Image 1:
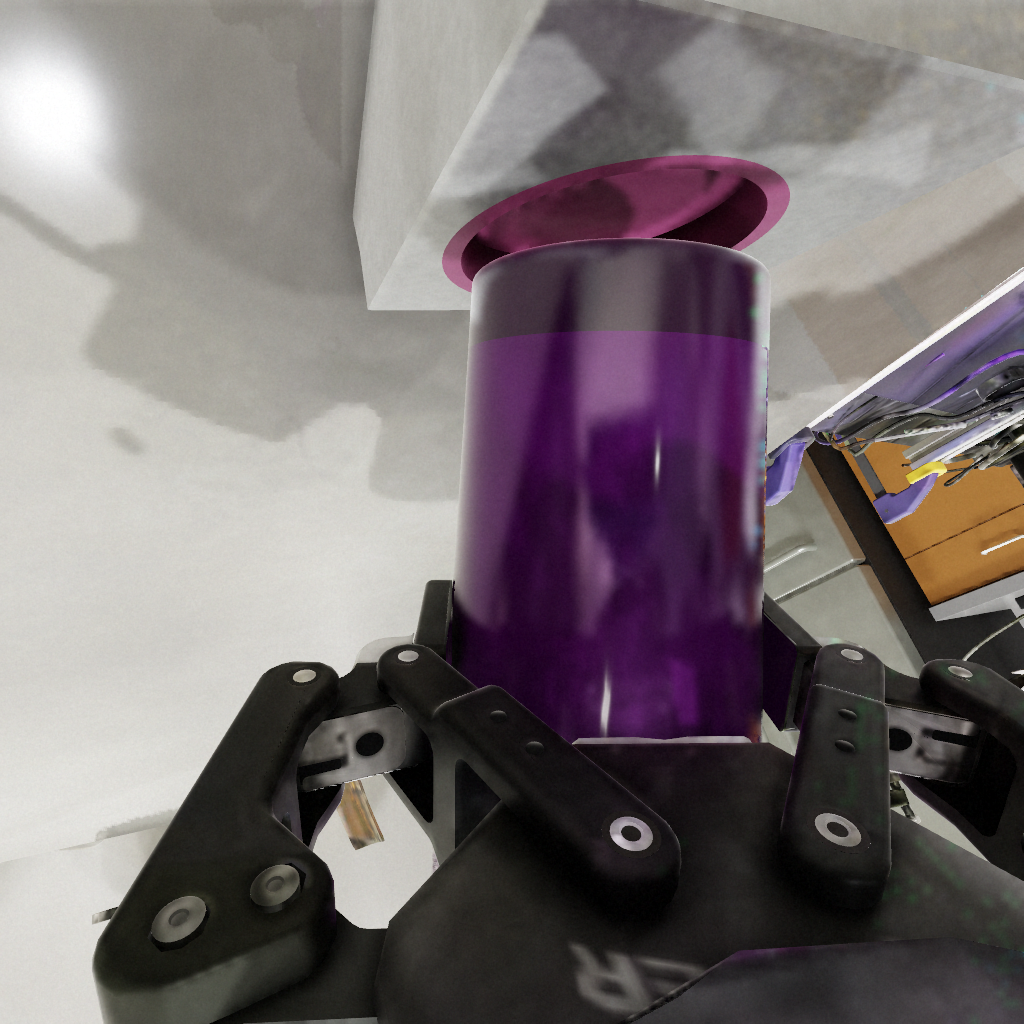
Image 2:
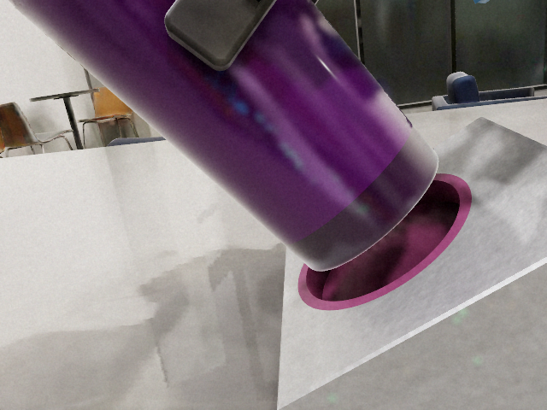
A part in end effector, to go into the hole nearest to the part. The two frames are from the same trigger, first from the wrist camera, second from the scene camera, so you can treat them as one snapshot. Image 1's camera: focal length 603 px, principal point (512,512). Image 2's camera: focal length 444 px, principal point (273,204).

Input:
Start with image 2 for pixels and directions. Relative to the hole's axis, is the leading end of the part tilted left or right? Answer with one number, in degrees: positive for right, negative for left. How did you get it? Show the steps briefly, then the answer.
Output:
Leading end at (371,212)
50 mm back along its center line: (285,122)
If it were straight, that would be at (298,113)
The difference has a component of 15.8 px left
At about 2.64 px/mm, that's 15.8 / 2.64 = 6.0 mm
Its rear end leans asin(6.0 / 50) = 7° that way, so its leading end points right
So: 7
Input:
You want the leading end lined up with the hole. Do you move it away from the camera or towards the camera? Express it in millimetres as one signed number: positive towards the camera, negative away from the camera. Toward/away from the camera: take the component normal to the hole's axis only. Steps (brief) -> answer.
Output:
Image 2: leading end at (371,212), hole at (376,236)
Image 1: leading end at (616,280), hole at (607,248)
Let g be the gap along the axis, d the offset away from image 2's camera, and s the offset to the right in image 2
s ≈ 4.2 mm
In image 2 it looks 8.8 mm out along the axis: 0.9 g + 0.44 d - 0.01 s = 8.8
In image 1 it looks 1.0 mm across the axis (right is positive): -0.88 d + 0.47 s = 1.0
Solving: g = 9.3 mm, d = 1.1 mm
So: 1.1
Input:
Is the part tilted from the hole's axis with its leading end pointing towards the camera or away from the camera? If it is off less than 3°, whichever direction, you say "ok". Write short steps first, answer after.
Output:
If it were straight, the part would be seen about 67° from end-on
It's seen about 74° from end-on
Its rear end leans 74 - 67 = 7° away from the camera, so its leading end points towards the camera
So: Towards
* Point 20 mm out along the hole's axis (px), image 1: (617,331)
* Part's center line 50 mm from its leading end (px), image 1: (606,493)
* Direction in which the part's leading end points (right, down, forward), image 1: [0.03, -0.99, -0.13]
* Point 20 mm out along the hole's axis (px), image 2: (348,199)
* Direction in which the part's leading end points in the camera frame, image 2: [0.70, 0.70, 0.12]
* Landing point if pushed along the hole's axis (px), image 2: (384,229)
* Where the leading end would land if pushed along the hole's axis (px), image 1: (611,240)
